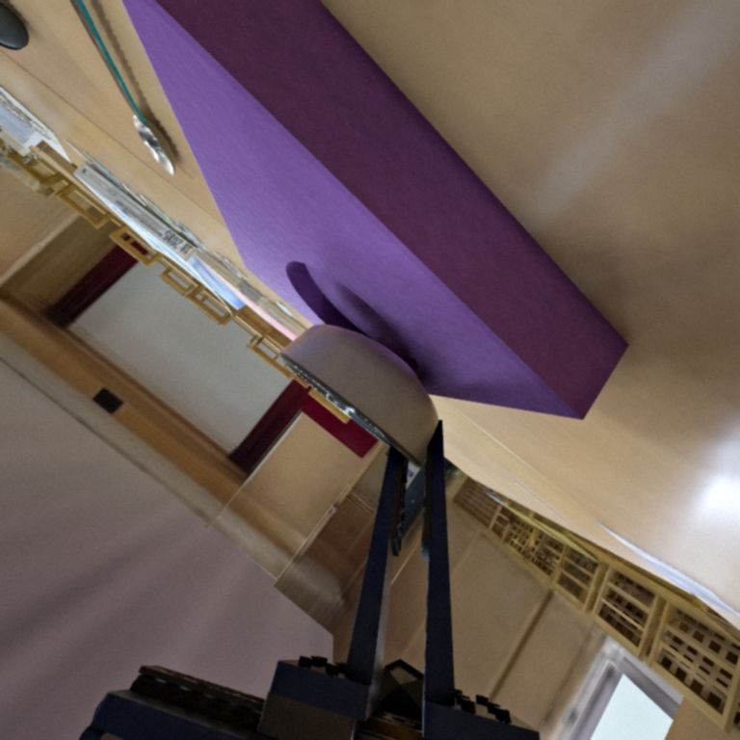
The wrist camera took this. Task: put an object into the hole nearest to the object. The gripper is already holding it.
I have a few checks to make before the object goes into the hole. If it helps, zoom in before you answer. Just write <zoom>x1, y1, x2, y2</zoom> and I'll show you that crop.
<zoom>290, 210, 670, 590</zoom>
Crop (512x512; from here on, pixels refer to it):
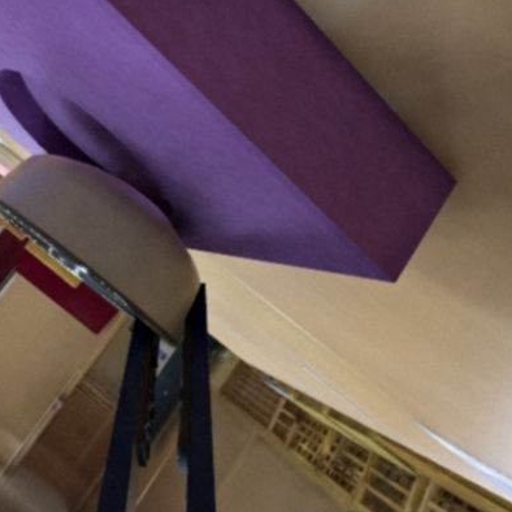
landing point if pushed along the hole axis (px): (131, 200)
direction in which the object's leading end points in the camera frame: [0.61, -0.77, 0.19]
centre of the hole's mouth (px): (82, 156)
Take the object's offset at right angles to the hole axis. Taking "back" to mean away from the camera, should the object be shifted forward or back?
forward
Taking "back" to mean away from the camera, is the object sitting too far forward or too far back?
too far back
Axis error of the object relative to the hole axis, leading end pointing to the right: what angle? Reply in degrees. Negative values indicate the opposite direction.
0
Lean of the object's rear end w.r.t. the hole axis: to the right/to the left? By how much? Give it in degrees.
0°
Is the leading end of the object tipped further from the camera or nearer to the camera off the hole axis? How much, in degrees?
further, 1°
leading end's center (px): (128, 203)
